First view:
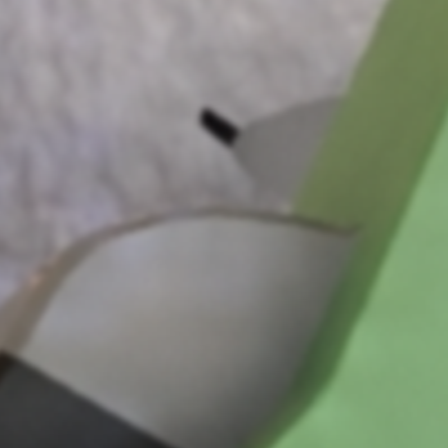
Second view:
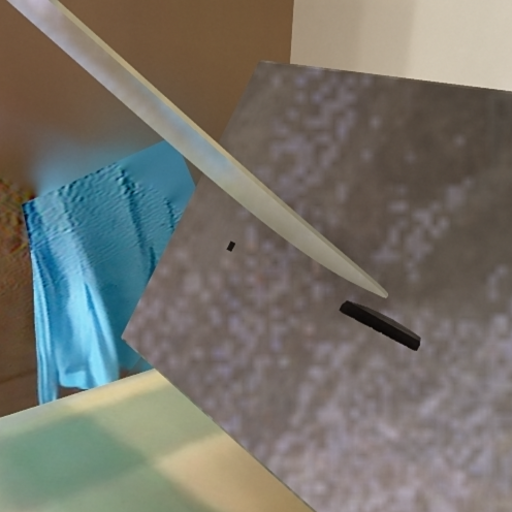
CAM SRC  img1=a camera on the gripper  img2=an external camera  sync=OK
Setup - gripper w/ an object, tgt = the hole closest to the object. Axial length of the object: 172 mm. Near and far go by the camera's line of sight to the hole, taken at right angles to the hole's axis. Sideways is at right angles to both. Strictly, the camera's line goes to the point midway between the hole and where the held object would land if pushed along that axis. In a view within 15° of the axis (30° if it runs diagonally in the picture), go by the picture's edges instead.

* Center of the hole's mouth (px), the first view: [265, 159]
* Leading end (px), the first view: [273, 190]
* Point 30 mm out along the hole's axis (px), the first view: [388, 103]
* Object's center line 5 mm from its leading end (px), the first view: [287, 184]
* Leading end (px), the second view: [370, 289]
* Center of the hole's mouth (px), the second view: [379, 322]
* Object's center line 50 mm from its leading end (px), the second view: [67, 60]
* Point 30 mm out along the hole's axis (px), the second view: [219, 234]
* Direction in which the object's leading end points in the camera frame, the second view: [0.61, 0.31, 0.73]
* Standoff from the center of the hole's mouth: 3.1 mm
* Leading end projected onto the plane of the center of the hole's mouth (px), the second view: [383, 297]
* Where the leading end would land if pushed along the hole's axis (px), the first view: [263, 195]
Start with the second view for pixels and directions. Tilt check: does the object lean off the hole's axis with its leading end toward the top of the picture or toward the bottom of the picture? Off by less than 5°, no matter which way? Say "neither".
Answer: neither
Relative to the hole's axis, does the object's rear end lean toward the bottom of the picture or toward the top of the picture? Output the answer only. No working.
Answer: Up
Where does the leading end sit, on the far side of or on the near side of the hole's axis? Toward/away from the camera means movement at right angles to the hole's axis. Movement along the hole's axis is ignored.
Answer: Far side
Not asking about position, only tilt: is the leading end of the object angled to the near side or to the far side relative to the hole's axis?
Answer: Far side
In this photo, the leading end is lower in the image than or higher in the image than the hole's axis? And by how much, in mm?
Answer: Higher, 3.3 mm
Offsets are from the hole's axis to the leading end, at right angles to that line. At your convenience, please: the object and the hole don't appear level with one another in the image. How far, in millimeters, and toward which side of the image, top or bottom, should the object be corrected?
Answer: Toward the bottom, 3.3 mm
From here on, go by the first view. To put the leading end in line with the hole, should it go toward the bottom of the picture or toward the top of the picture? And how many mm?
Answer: Up, 3.2 mm
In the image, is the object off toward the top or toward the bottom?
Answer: Bottom
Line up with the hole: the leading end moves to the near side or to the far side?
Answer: Far side
